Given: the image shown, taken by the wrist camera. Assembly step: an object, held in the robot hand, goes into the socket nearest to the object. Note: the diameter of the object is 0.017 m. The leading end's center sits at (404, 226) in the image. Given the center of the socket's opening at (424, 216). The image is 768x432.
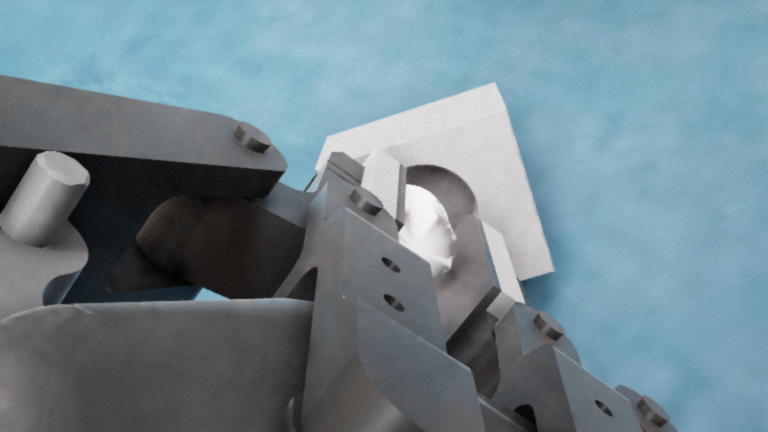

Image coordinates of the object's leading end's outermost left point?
(362, 227)
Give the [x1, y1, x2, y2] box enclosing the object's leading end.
[362, 184, 447, 267]
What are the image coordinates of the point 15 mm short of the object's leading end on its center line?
(412, 244)
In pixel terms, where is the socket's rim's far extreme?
(424, 266)
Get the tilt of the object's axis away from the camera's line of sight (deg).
14°
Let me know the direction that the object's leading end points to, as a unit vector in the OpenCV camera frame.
[-0.07, -0.21, 0.97]
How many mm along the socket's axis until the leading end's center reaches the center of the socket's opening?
5.2 mm
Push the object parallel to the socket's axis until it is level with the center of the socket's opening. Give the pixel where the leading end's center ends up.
(405, 217)
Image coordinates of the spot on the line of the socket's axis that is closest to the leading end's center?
(424, 225)
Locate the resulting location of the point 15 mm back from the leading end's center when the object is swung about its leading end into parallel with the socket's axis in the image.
(403, 255)
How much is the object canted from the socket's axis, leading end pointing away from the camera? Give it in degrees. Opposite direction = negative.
8
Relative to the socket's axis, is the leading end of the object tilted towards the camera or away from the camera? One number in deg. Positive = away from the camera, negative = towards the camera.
8
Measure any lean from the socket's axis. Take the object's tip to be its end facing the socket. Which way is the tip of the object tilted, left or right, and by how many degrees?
Left, 6 degrees
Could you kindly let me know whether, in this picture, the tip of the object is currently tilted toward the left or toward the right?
The tip is tilted toward the left.
